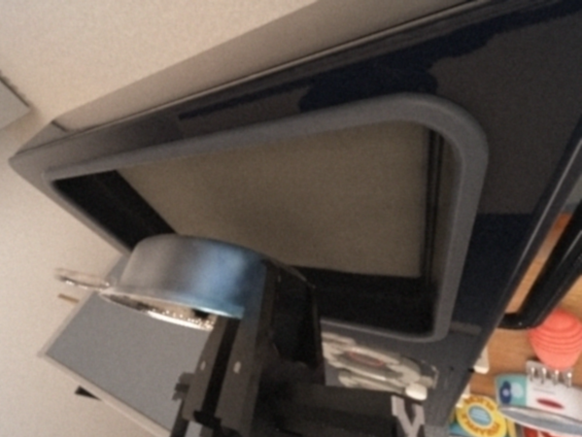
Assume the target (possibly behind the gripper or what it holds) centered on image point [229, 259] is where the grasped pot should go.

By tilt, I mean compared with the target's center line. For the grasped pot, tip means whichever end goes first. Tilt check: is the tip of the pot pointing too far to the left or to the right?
left
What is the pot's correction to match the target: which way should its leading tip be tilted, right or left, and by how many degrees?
Right, 10.8 degrees
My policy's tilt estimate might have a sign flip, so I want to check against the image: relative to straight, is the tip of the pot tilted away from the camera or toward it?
The tip is tilted toward the camera.
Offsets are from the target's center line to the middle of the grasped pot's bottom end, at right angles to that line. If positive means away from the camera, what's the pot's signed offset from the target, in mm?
-8.2 mm
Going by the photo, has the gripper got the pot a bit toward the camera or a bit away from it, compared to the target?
A bit toward the camera, 8.2 mm.
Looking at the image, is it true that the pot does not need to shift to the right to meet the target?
Yes
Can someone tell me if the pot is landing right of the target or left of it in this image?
It's landing right of it.
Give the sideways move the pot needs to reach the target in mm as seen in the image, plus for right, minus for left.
-1.4 mm
